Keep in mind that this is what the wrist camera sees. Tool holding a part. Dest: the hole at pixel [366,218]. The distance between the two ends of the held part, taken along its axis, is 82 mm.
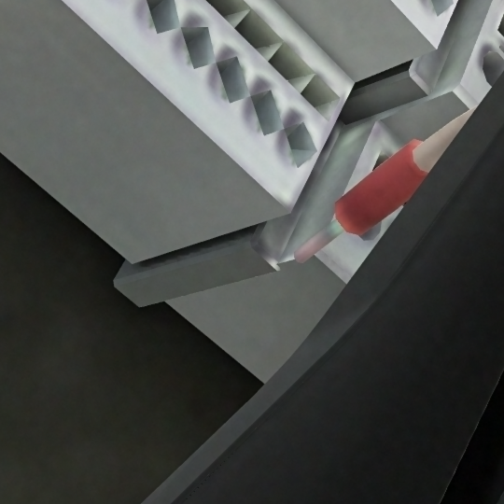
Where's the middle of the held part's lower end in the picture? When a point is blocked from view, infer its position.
[299, 256]
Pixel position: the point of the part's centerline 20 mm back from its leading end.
[438, 151]
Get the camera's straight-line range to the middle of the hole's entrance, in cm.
13.5 cm
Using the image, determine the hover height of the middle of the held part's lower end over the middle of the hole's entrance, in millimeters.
9.9 mm
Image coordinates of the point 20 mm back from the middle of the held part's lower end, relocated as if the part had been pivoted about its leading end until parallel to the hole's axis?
[468, 207]
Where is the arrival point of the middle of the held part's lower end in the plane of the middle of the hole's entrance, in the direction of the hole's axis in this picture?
[227, 277]
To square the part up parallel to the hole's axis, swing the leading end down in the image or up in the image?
Up
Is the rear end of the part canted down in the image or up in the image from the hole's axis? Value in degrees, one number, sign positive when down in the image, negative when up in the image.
-14
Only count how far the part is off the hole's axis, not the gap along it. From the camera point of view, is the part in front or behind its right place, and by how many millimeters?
In front, 19.7 mm
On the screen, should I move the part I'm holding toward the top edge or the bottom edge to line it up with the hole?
top
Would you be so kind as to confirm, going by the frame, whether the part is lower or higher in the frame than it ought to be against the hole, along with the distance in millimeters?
Lower, 1.6 mm
